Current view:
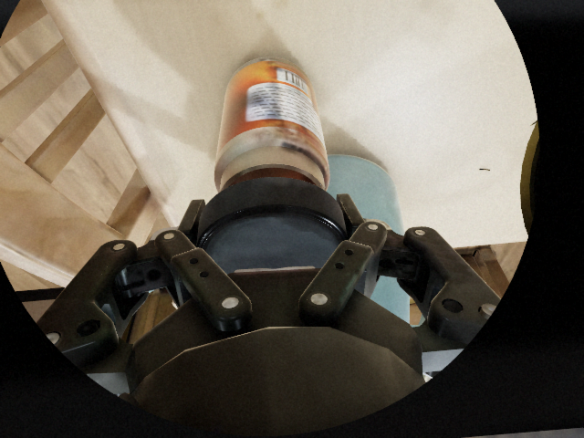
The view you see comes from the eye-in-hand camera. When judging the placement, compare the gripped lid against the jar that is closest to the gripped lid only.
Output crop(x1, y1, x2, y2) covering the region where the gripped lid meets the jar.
crop(190, 60, 440, 310)
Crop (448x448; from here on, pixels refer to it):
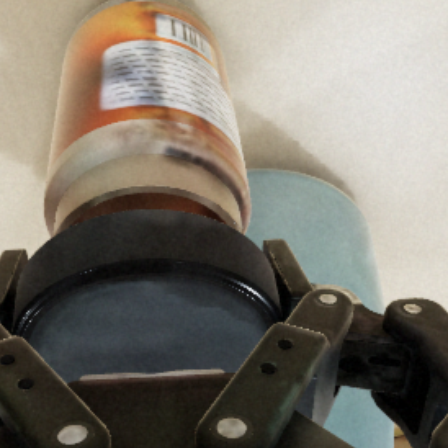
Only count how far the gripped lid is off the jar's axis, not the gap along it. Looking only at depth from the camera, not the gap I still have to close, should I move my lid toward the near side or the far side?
Toward the far side.
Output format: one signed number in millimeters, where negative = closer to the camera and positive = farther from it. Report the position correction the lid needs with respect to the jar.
15.0
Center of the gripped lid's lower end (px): (148, 303)
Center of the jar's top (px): (149, 260)
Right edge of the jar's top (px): (246, 258)
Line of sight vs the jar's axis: 47°
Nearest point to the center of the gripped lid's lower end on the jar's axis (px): (151, 333)
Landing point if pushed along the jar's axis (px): (146, 228)
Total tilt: 1°
